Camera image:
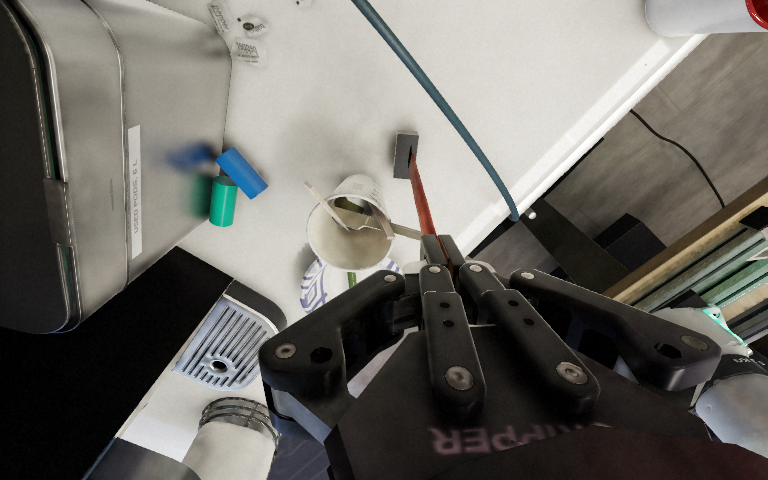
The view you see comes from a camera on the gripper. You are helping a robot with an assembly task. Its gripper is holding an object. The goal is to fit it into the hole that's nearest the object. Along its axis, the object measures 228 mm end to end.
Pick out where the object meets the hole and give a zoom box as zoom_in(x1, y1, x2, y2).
zoom_in(350, 110, 450, 210)
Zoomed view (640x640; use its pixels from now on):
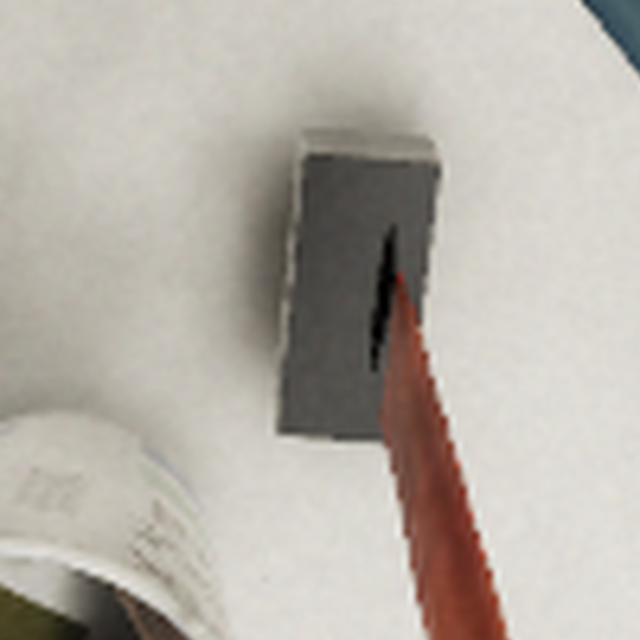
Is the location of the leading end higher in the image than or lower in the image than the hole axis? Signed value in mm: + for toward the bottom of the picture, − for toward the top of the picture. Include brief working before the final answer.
Leading end at (390, 344), hole at (383, 301)
Gap along the axis ≈ 24.4 mm
Pushed straight in, it lands at (383, 310)
Its miss has a component of 8.9 px toward the bottom of the picture
Scale that way ≈ 5.55 px/mm
Offset = 8.9 / 5.55 = 1.6 mm
Answer: 1.6
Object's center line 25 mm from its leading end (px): (400, 383)
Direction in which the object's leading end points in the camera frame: [0.01, -0.46, 0.89]
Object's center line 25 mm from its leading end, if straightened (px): (398, 385)
